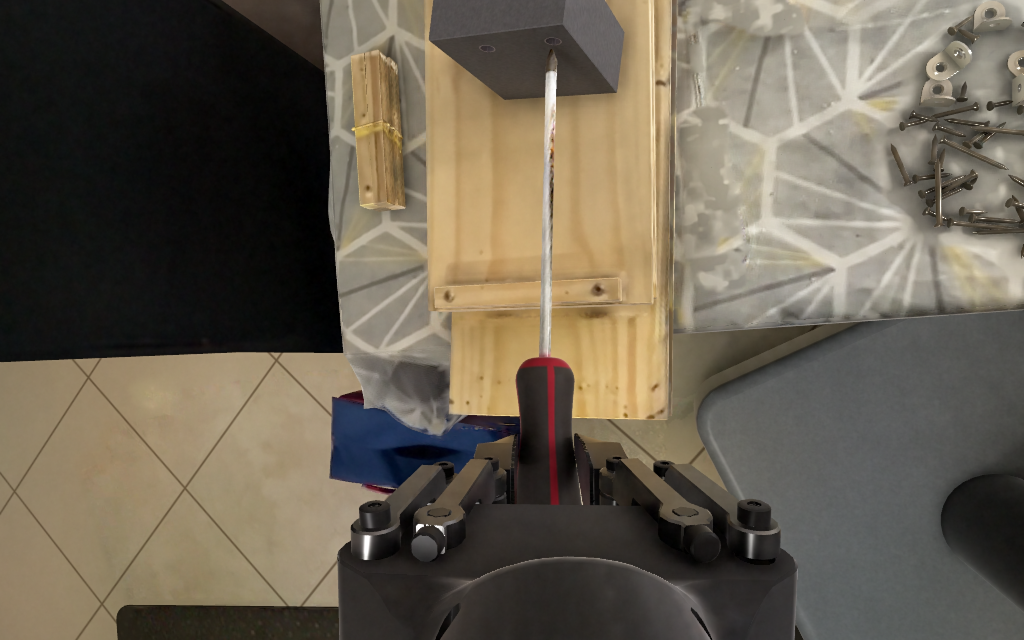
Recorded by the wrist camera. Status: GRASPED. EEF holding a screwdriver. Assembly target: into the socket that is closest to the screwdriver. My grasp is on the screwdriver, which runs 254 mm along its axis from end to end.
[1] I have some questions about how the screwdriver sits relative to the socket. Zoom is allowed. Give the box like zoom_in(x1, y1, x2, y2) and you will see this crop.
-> zoom_in(490, 10, 590, 110)
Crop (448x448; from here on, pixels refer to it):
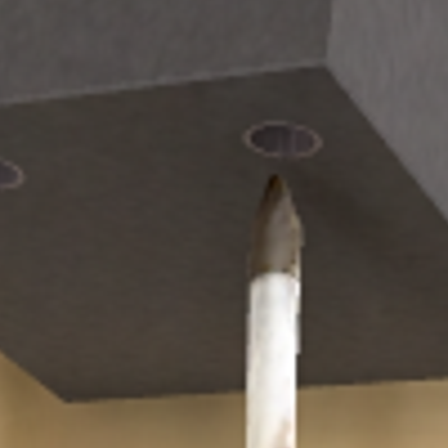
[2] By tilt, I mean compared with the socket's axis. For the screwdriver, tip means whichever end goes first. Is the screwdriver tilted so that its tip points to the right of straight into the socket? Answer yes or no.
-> no
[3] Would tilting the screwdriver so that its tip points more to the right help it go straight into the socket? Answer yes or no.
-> yes
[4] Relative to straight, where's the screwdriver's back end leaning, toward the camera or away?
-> It's leaning toward the camera.
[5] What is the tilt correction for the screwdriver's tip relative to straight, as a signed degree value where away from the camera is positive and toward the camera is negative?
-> -14.8°
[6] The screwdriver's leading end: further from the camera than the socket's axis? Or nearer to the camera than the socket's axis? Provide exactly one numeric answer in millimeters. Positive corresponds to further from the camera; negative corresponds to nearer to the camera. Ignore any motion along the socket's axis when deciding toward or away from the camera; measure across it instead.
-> 3.7
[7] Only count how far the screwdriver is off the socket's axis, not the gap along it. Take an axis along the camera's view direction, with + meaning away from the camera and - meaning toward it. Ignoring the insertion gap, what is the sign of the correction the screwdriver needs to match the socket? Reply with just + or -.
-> -
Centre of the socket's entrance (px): (282, 139)
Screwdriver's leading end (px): (275, 179)
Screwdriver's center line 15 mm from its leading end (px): (276, 306)
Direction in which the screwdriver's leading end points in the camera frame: [0.01, -0.97, 0.23]
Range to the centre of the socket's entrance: 29.7 cm
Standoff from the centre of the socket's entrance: 2.4 mm
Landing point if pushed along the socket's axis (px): (278, 155)
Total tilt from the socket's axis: 16.1 degrees
